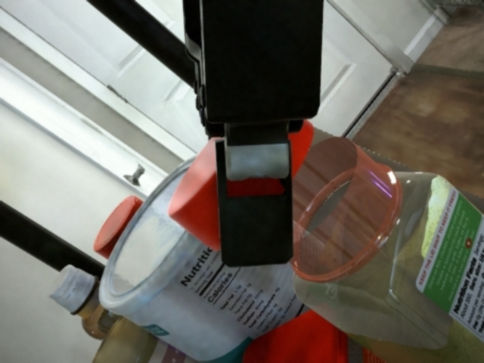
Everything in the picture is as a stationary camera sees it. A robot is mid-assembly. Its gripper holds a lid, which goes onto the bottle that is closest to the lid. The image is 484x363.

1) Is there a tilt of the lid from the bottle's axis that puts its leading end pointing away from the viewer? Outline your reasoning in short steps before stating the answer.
If it were straight, the lid would be seen about 67° from end-on
It's seen about 75° from end-on
Its back end leans 75 - 67 = 8° away from the viewer, so its leading end points toward the viewer
=> no

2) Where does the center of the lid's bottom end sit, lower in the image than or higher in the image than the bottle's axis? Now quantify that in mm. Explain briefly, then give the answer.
Leading end at (260, 185), bottle at (339, 218)
Gap along the axis ≈ 33.7 mm
Pushed straight on, it lands at (326, 237)
Its miss has a component of 22.9 px toward the bottom of the picture
Scale that way ≈ 2.71 px/mm
Offset = 22.9 / 2.71 = 8.5 mm
=> lower, 8.5 mm

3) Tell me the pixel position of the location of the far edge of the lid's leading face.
(247, 172)

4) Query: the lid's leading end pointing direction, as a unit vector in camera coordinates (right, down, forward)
[0.77, 0.59, 0.22]

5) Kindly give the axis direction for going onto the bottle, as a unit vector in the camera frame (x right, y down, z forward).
[0.73, 0.57, 0.37]

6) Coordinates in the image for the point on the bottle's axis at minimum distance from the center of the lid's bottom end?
(274, 165)

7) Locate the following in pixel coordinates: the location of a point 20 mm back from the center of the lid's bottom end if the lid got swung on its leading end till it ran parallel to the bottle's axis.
(217, 151)
